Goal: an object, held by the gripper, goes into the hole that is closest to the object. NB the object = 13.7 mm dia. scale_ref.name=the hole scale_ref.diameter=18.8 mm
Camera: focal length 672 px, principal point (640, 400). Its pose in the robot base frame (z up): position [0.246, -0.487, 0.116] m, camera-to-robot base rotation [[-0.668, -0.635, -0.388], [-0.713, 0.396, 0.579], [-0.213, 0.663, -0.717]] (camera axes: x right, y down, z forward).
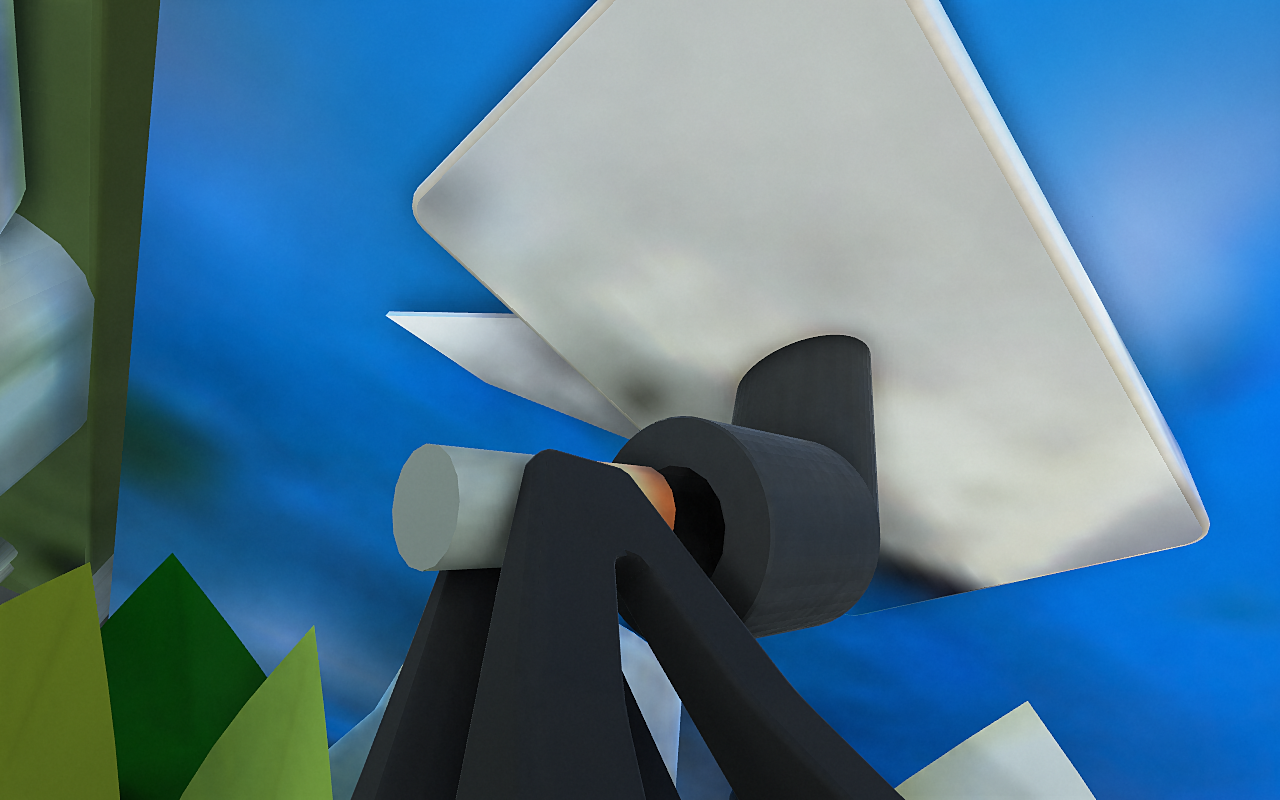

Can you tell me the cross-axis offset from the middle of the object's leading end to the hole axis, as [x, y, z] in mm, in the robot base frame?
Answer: [-1.9, -2.6, 2.8]
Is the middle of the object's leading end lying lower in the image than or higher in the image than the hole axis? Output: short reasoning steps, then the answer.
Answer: Leading end at (639, 512), hole at (672, 529)
Gap along the axis ≈ 3.6 mm
Pushed straight in, it lands at (654, 512)
Its miss has a component of 16.3 px up in the image
Scale that way ≈ 6.73 px/mm
Offset = 16.3 / 6.73 = 2.4 mm
So: higher
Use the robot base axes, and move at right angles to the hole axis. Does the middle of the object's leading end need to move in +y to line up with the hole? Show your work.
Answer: Move down in the image ≈ 2.4 mm, along [-0.54, 0.31, 0.78]
Move away from the camera ≈ -3.5 mm, along [0.17, 0.95, -0.25]
y: 2.4 × 0.31 + -3.5 × 0.95 = -2.6 mm
So: no
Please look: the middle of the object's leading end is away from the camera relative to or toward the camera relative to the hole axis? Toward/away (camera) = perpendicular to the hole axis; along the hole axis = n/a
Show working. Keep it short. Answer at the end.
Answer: Leading end at (639, 512), hole at (672, 529)
Gap along the axis ≈ 3.6 mm
Pushed straight in, it lands at (654, 512)
Its miss has a component of 17.7 px away from the camera
Scale that way ≈ 5.06 px/mm
Offset = 17.7 / 5.06 = 3.5 mm
So: away
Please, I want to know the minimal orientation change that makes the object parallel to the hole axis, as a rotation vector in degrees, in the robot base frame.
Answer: [0, 0, 0]
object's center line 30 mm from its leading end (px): (466, 507)
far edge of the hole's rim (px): (625, 527)
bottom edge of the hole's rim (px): (671, 596)
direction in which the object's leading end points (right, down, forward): [0.67, 0.14, 0.73]
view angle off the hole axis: 39°
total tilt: 0°
